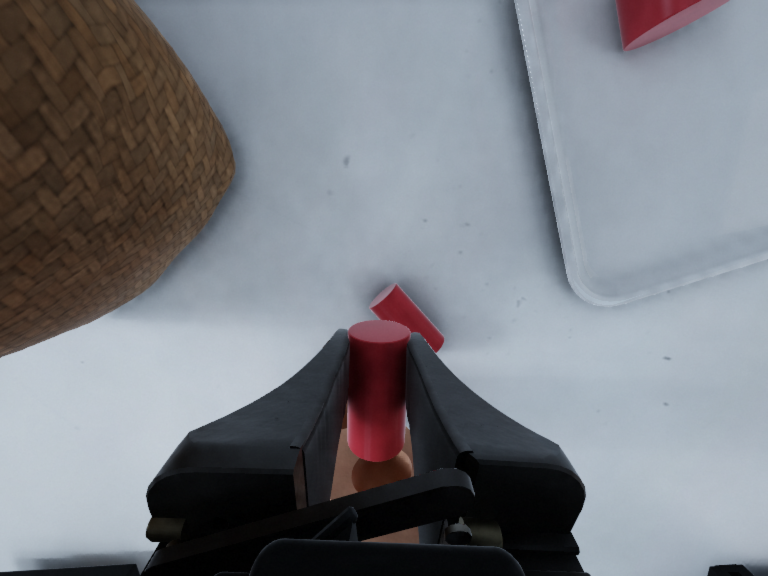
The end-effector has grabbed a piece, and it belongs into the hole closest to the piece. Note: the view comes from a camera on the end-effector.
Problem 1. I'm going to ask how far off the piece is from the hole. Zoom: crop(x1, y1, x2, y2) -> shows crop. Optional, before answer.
crop(210, 300, 460, 550)
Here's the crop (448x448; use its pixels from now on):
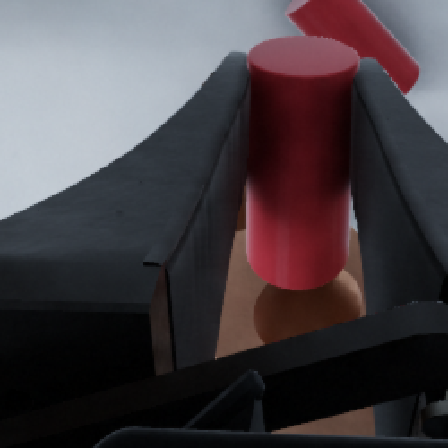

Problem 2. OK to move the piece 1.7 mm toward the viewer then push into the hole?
Not yet. Swing the piece's back end 11 degrees to the left, pivoting on its leading end. Then make that move, and guide it straight in.

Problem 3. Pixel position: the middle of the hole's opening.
(307, 304)

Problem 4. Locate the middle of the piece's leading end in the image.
(297, 249)

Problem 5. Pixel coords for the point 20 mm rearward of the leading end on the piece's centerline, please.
(299, 174)

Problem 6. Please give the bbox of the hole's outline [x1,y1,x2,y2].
[253, 262, 362, 356]

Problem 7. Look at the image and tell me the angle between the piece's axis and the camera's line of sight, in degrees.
49

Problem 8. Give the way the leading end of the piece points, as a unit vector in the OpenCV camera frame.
[-0.03, 0.97, 0.23]

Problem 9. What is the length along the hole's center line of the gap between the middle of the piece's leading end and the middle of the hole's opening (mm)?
14.1

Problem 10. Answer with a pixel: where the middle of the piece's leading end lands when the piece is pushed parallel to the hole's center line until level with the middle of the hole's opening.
(307, 298)

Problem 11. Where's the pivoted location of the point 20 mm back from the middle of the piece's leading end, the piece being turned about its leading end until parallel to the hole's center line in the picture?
(283, 175)
